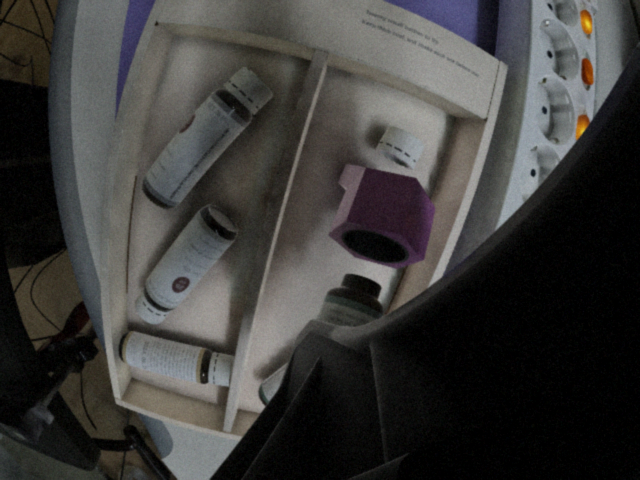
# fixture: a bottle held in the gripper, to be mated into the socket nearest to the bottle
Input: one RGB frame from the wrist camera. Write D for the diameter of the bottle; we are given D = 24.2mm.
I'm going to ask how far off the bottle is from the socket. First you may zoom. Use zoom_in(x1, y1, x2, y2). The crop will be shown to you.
zoom_in(280, 200, 430, 350)
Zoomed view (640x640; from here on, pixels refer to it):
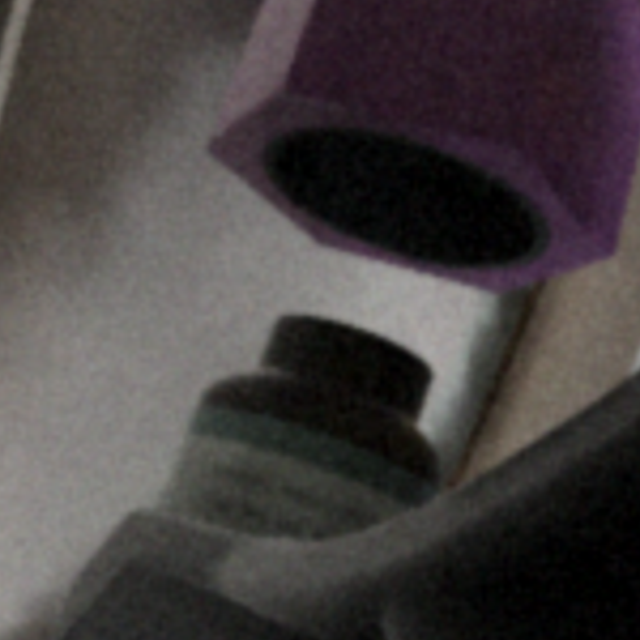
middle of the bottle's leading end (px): [352, 351]
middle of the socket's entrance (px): [404, 204]
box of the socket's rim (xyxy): [275, 134, 536, 264]
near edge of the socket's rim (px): [422, 149]
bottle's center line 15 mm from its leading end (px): [298, 500]
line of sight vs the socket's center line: 68 deg

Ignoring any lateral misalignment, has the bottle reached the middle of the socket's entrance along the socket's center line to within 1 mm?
no
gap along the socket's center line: 13.4 mm
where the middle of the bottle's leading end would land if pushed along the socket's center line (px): [395, 224]
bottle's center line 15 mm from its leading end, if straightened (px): [300, 500]

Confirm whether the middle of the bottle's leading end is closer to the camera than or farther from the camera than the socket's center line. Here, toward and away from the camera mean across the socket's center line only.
farther
